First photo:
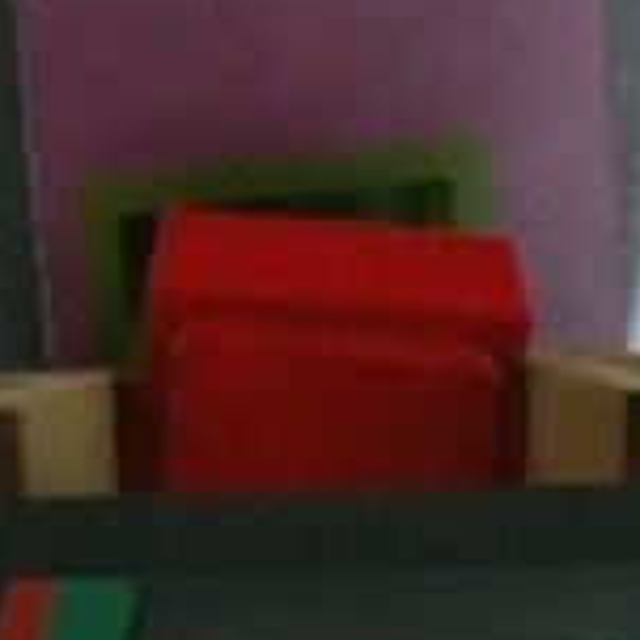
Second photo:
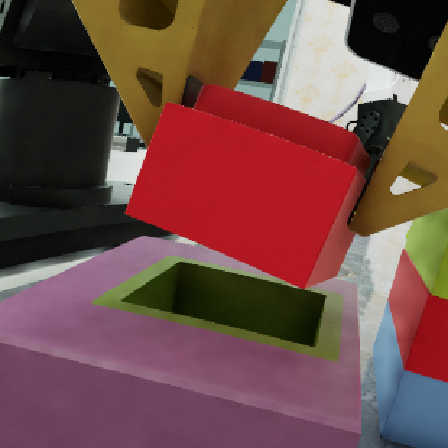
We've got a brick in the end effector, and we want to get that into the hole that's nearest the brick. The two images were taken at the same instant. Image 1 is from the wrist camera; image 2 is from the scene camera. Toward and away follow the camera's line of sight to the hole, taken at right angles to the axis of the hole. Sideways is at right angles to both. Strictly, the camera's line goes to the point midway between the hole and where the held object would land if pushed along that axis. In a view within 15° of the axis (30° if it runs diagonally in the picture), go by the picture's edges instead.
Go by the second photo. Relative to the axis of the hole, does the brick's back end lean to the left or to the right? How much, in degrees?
right, 10 degrees
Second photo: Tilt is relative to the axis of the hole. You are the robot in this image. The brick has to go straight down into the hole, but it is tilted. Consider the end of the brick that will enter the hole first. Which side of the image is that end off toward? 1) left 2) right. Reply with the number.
1
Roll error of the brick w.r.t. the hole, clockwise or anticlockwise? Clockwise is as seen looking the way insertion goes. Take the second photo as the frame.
clockwise
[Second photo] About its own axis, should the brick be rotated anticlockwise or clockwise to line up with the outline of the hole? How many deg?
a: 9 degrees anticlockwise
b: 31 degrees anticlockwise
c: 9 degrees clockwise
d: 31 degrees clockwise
a
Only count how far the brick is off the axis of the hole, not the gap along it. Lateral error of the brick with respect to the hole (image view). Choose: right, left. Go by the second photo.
Left
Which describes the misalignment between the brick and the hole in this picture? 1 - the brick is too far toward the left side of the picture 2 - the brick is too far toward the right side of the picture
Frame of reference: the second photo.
1
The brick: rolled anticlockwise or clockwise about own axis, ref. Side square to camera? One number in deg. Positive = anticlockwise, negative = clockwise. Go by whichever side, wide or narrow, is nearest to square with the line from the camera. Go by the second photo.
-17
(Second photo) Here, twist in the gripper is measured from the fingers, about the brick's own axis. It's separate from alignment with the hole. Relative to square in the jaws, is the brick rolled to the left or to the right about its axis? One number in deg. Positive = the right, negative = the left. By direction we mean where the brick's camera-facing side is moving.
-6
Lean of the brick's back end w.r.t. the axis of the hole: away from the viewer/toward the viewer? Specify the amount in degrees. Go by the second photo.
away, 4 degrees
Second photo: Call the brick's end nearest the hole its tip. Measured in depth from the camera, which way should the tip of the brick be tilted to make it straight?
Away from the camera
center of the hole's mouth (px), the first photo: (300, 359)
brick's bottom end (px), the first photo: (322, 384)
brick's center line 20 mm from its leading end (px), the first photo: (323, 483)
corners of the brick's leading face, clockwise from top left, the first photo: (163, 207), (513, 237), (473, 553), (137, 528)
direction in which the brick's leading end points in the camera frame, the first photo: [-0.05, -0.24, 0.97]
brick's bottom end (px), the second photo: (241, 246)
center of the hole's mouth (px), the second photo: (236, 296)
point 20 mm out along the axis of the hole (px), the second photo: (258, 189)
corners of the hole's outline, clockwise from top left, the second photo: (119, 301), (180, 261), (326, 295), (316, 347)
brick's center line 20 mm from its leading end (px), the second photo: (285, 143)
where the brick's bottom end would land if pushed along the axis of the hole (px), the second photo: (232, 295)
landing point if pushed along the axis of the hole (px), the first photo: (307, 355)
